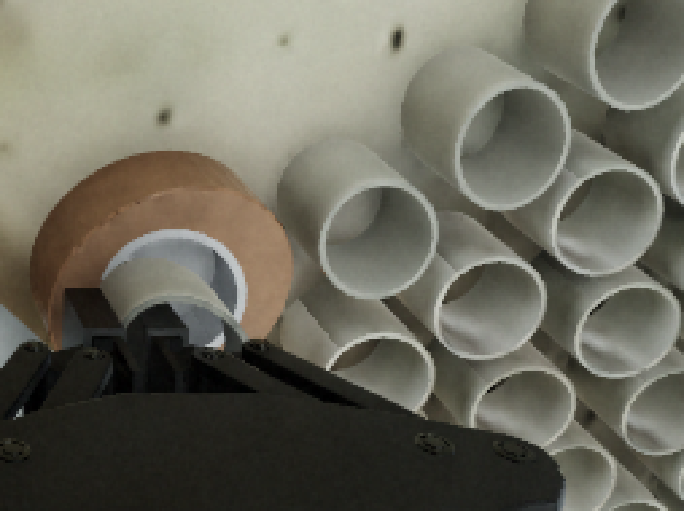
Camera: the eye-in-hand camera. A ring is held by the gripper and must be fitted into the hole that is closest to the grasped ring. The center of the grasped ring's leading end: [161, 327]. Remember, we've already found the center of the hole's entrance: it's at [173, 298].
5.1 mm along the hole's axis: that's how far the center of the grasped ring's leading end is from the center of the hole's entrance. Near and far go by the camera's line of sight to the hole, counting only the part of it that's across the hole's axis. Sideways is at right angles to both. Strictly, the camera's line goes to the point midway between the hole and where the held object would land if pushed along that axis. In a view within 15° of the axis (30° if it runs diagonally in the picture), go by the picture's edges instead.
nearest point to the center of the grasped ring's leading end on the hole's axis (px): [183, 314]
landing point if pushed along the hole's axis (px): [151, 311]

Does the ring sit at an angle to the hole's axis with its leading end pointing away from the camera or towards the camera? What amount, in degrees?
16.9° away

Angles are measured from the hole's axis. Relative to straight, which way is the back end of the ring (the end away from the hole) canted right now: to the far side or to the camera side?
Camera side

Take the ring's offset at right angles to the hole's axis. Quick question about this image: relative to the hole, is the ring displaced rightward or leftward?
It's displaced leftward.
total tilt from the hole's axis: 16.9°
